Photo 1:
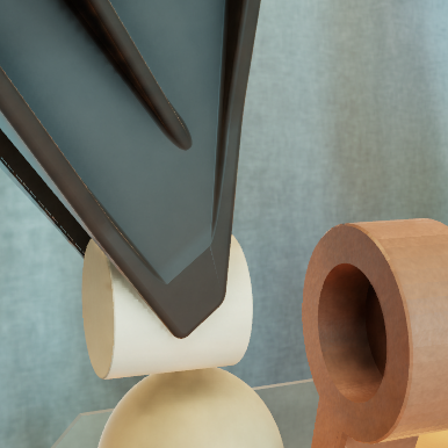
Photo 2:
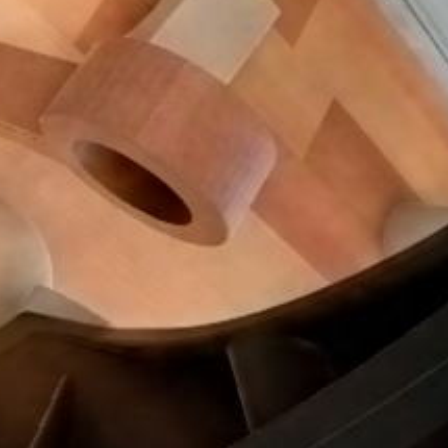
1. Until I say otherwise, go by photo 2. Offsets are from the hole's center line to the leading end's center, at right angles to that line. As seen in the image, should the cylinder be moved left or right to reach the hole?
Left
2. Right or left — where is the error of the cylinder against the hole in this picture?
Right
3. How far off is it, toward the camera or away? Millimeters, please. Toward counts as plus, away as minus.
+8 mm
